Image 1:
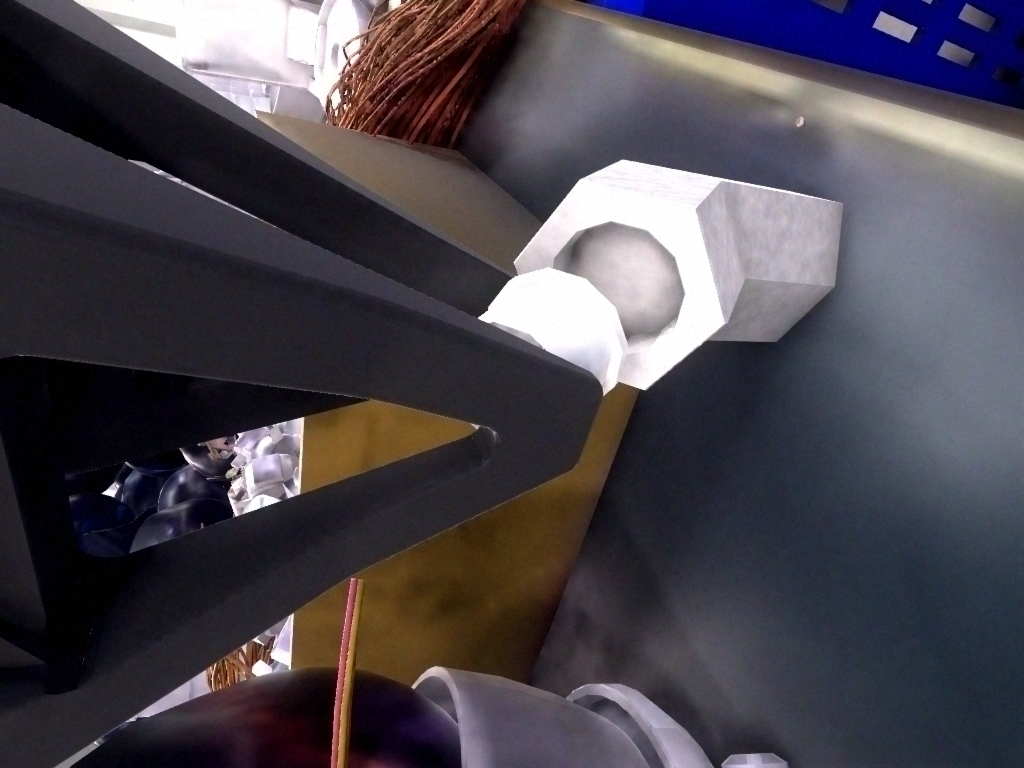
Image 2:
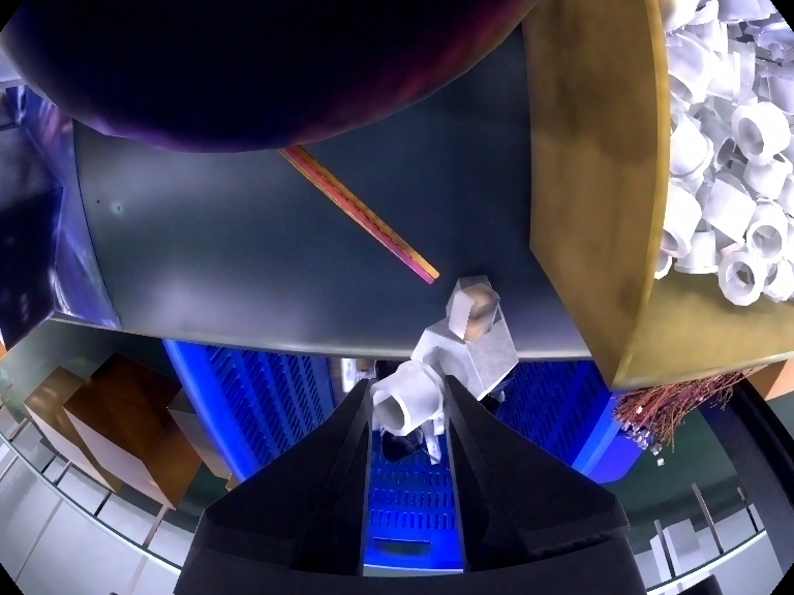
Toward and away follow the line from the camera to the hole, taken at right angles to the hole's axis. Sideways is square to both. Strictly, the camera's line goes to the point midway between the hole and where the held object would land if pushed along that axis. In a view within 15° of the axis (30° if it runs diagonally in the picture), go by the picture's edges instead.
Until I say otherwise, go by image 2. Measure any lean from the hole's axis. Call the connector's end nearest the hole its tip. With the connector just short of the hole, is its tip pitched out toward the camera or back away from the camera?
Back away from the camera
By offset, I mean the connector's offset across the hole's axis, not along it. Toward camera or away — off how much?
5.3 mm toward the camera.
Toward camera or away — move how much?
5.3 mm away from the camera.
